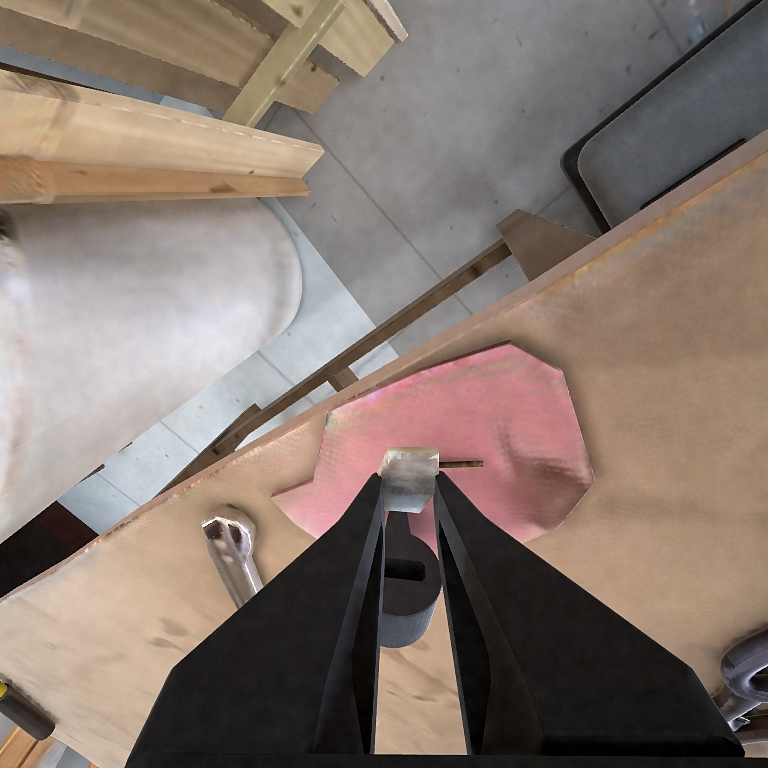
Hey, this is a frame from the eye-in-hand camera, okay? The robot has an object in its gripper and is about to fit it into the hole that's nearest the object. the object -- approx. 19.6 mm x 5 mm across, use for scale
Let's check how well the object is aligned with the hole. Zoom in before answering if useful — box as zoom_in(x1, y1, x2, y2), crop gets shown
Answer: zoom_in(240, 390, 500, 650)
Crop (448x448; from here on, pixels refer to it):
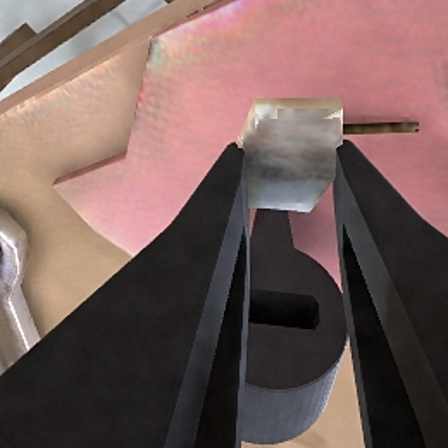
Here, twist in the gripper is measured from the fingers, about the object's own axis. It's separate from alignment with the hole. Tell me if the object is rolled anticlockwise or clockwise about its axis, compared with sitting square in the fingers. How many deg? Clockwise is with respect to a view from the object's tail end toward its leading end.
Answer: Anticlockwise, 1.5 degrees
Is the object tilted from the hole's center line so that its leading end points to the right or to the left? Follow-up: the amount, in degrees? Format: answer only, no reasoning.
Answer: Left, 2.0 degrees
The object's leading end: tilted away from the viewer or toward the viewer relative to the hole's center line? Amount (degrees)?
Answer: Away, 3.6 degrees
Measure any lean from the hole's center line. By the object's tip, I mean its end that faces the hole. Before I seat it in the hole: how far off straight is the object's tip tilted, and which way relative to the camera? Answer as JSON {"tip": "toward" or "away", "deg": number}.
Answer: {"tip": "away", "deg": 3.6}
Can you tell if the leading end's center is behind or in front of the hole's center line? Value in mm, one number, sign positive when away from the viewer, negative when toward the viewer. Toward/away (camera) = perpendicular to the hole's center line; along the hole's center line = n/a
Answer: -8.7
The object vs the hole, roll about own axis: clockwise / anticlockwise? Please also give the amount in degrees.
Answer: Anticlockwise, 3.7 degrees
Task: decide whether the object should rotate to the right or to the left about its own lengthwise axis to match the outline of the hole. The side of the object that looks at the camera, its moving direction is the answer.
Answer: Left
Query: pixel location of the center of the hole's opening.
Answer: [270, 307]
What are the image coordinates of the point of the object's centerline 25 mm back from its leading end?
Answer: [300, 108]
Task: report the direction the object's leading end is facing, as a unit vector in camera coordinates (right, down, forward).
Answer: [-0.13, 0.83, 0.55]
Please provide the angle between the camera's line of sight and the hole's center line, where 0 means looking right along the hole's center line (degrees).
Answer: 34.2 degrees
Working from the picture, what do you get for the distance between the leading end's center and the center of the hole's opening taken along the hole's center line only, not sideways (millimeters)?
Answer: 44.3 mm
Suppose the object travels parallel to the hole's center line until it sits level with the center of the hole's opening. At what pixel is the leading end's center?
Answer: [250, 338]
